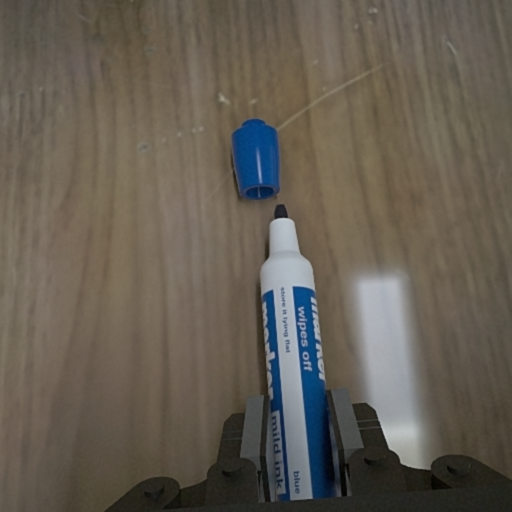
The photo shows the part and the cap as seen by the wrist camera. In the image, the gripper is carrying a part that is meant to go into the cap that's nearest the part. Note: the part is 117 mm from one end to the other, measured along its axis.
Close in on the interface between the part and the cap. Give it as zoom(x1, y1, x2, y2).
zoom(200, 130, 380, 310)
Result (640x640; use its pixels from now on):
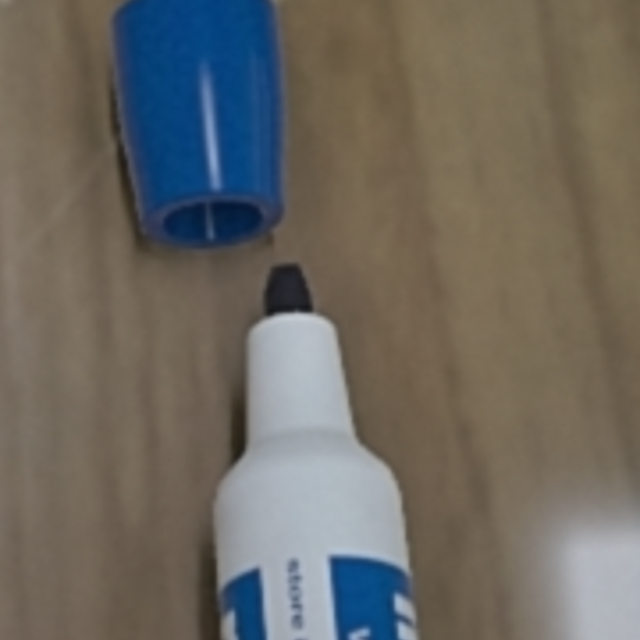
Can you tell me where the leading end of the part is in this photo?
(278, 259)
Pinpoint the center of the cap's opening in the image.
(212, 222)
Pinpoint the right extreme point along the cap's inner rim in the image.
(263, 217)
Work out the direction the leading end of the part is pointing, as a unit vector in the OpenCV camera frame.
[-0.06, -0.91, 0.41]
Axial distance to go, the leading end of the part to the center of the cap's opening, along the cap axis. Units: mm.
7.0 mm
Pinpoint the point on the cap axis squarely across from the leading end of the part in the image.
(218, 284)
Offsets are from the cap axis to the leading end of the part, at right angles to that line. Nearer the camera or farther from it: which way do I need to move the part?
Farther from it.
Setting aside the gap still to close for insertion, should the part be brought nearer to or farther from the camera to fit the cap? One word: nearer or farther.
farther
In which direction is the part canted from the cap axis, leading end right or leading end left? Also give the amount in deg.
right, 1 degree
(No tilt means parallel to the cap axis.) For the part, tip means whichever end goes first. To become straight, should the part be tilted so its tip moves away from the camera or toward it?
It should be tilted so its tip moves toward the camera.
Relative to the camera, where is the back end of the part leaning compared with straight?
Toward the camera
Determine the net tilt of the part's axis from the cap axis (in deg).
8 degrees
